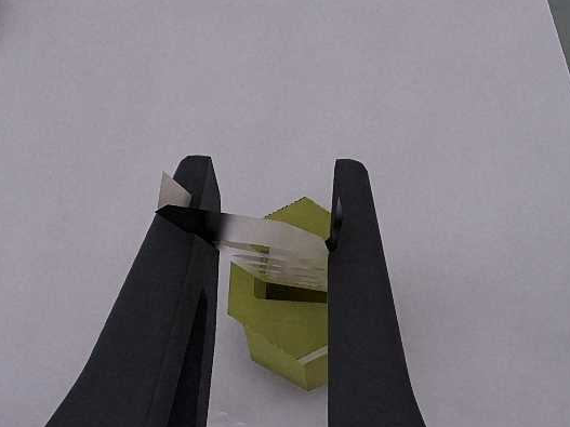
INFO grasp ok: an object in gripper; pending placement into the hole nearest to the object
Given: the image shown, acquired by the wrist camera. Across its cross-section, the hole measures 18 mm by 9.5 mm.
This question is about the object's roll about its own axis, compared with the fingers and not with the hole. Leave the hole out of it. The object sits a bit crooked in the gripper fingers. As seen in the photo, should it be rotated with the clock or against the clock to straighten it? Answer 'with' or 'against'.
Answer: against
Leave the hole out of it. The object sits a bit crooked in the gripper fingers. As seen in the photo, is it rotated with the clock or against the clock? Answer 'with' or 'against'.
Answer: with
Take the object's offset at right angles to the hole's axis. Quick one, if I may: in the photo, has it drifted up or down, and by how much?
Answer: Up, 1 mm
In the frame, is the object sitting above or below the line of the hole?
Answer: Above
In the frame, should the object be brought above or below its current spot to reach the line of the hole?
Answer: Below
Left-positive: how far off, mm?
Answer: -2 mm
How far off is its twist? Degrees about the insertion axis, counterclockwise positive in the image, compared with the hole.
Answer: -6
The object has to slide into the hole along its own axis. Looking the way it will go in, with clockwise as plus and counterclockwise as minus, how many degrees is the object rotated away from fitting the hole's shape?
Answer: +6°
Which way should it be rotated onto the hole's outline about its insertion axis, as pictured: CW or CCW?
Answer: CCW
